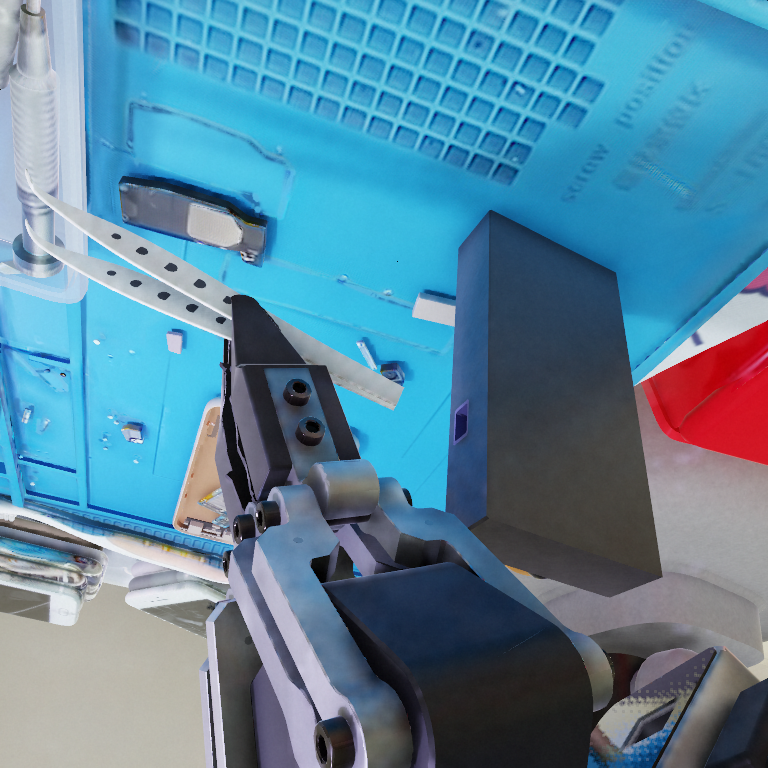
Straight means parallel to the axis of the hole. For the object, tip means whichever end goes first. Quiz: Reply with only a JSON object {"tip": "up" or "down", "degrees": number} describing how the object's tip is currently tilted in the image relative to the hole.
{"tip": "down", "degrees": 5.6}

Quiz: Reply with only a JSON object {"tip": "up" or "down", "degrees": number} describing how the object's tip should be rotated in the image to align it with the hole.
{"tip": "up", "degrees": 5.6}

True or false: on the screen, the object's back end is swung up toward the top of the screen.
True

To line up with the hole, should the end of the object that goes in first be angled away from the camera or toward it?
away

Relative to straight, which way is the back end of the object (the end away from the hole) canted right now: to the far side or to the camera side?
Far side
